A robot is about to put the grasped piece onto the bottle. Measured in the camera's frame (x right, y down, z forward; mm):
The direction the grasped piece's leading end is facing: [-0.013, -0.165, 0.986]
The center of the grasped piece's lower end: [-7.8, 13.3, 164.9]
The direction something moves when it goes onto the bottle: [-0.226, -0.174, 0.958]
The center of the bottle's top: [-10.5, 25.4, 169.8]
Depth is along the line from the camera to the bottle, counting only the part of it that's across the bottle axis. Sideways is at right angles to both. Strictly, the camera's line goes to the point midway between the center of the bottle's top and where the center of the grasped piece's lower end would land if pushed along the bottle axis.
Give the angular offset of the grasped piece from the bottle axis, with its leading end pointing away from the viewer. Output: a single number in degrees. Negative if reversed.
7
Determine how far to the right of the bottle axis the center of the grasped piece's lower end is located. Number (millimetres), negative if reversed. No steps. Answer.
8.0
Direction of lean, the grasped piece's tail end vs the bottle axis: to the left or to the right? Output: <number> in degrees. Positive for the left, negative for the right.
10
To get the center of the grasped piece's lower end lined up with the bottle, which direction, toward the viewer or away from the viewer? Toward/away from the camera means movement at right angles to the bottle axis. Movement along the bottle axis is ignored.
away
